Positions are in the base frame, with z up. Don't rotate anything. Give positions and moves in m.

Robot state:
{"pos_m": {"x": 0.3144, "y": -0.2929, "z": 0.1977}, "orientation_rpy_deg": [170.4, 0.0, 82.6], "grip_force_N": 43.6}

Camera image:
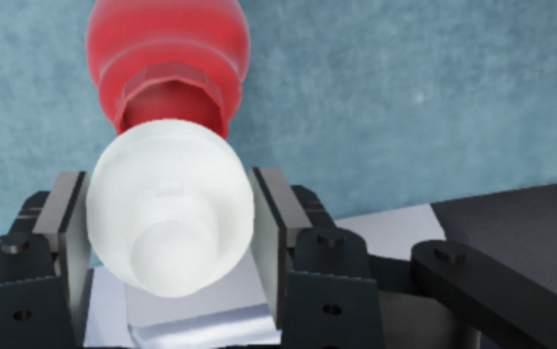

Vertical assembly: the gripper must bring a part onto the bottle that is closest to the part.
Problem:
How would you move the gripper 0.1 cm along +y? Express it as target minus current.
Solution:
{"x": 0.0000, "y": 0.0010, "z": 0.0000}
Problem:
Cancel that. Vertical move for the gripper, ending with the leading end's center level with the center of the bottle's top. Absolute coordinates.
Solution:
{"x": 0.3144, "y": -0.2929, "z": 0.1635}
